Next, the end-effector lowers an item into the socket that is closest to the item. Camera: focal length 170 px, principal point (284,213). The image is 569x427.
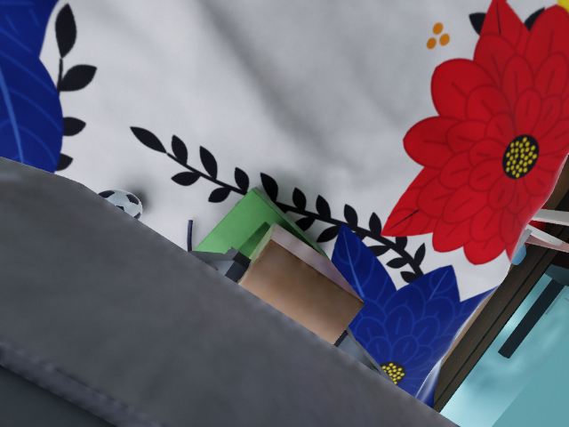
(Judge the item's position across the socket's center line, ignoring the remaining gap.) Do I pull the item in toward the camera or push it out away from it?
Push it out away from the camera, 4.1 mm.
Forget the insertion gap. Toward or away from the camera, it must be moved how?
Away from the camera
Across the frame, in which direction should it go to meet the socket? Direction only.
left
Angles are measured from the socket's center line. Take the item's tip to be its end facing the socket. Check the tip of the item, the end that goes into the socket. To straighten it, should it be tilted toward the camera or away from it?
Toward the camera
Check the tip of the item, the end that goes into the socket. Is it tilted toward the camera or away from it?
Away from it
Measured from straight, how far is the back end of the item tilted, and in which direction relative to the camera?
5°, toward the camera
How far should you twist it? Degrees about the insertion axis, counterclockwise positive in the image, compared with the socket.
-9
